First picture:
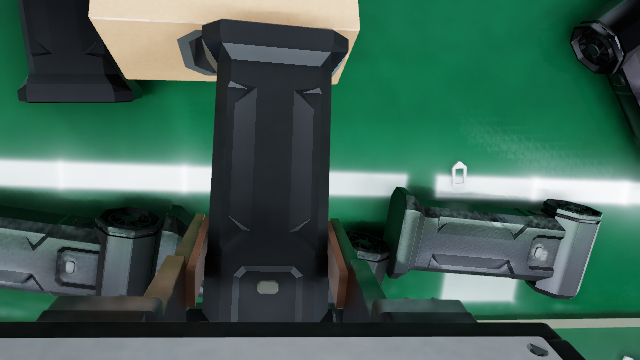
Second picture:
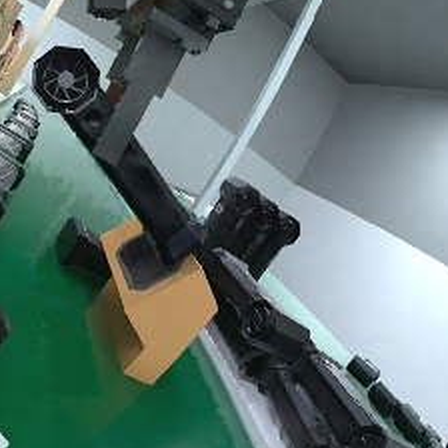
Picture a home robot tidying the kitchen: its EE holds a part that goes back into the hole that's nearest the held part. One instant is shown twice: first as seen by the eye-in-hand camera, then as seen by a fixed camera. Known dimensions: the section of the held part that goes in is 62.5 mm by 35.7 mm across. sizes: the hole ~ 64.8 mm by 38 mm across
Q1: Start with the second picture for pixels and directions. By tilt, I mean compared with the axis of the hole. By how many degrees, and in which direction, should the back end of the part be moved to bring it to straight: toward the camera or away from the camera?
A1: 3°, toward the camera
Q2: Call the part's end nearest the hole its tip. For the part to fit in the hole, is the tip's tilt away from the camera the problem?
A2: No
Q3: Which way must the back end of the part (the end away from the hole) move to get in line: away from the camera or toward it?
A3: Toward it
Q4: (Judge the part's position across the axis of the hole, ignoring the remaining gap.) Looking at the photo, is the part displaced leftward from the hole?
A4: No
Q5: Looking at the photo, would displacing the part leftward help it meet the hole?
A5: Yes
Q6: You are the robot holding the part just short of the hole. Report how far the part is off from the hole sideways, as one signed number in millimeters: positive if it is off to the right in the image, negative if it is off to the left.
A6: +24.6 mm
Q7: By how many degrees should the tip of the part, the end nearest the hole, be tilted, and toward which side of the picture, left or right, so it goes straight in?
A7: 8° to the left
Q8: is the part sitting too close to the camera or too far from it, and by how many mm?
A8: too close to the camera, 6.1 mm
